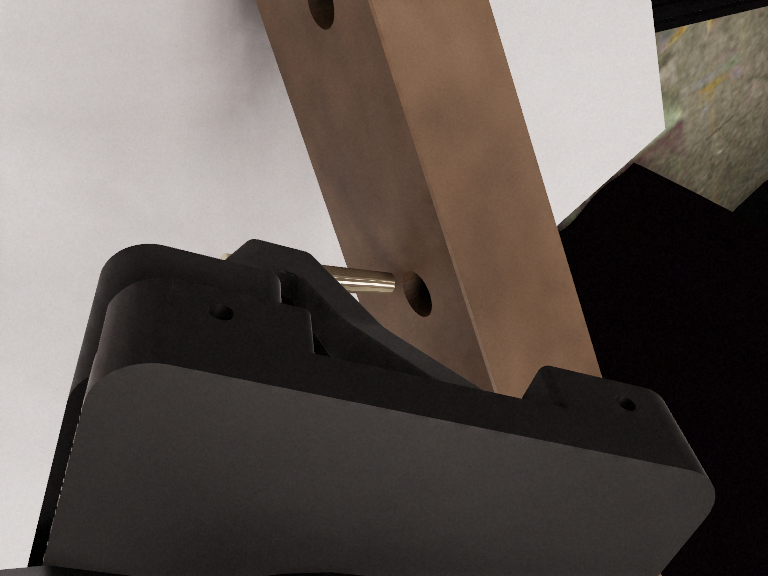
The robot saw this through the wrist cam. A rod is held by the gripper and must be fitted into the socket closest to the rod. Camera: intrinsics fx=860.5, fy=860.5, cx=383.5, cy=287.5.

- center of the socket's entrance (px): (416, 294)
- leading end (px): (390, 283)
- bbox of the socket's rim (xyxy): [402, 270, 431, 316]
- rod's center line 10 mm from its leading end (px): (351, 280)
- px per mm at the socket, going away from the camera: 2.1
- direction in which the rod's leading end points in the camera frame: [0.88, 0.06, 0.48]
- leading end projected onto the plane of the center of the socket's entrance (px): (397, 280)
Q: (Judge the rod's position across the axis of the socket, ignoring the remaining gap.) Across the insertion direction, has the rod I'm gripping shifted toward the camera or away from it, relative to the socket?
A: It has shifted away from the camera.
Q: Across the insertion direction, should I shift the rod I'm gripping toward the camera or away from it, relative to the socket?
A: I should shift it toward the camera.
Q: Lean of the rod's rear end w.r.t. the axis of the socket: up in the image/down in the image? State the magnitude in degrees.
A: up, 24°
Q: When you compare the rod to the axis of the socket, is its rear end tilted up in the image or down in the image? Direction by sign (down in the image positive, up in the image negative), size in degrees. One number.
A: -24
